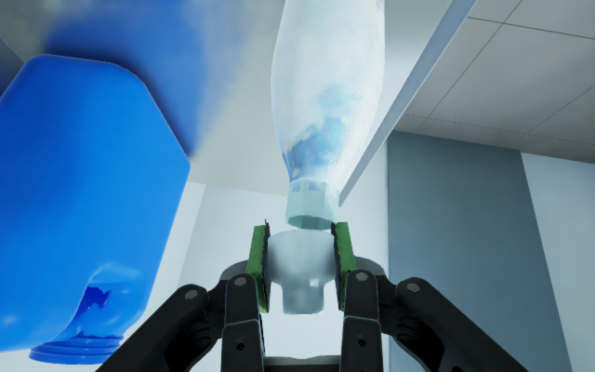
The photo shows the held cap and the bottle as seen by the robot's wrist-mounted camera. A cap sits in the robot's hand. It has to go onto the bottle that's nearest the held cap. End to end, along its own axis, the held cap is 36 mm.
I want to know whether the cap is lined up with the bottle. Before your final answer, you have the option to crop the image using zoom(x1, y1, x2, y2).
zoom(220, 180, 380, 340)
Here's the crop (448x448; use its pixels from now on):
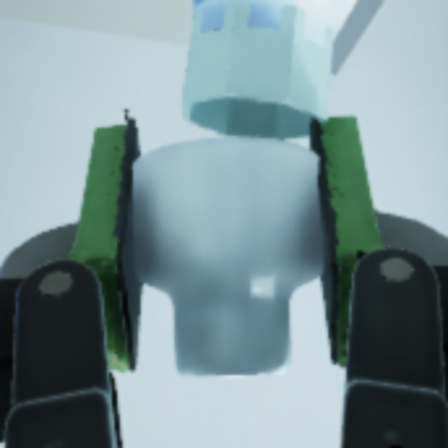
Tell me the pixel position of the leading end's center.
(226, 161)
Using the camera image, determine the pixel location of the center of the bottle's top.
(252, 120)
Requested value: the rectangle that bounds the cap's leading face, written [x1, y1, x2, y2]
[132, 134, 320, 183]
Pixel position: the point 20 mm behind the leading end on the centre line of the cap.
(230, 274)
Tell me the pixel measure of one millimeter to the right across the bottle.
5.2
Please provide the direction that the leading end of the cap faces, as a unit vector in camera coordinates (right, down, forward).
[-0.03, -0.91, 0.42]
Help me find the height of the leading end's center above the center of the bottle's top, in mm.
9.3
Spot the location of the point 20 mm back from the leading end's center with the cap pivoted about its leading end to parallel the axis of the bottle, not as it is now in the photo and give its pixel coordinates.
(212, 273)
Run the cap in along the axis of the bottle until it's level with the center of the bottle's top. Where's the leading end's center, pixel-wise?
(232, 112)
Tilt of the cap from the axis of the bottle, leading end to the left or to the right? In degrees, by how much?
9° left
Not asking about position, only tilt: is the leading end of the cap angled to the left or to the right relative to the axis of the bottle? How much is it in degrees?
9° left
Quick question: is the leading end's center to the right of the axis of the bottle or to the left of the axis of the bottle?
left
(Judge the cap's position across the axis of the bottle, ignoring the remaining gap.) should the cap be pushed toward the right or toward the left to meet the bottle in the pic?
toward the right
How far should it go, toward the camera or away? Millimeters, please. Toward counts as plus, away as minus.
-3.2 mm
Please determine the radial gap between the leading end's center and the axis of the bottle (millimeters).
5.1
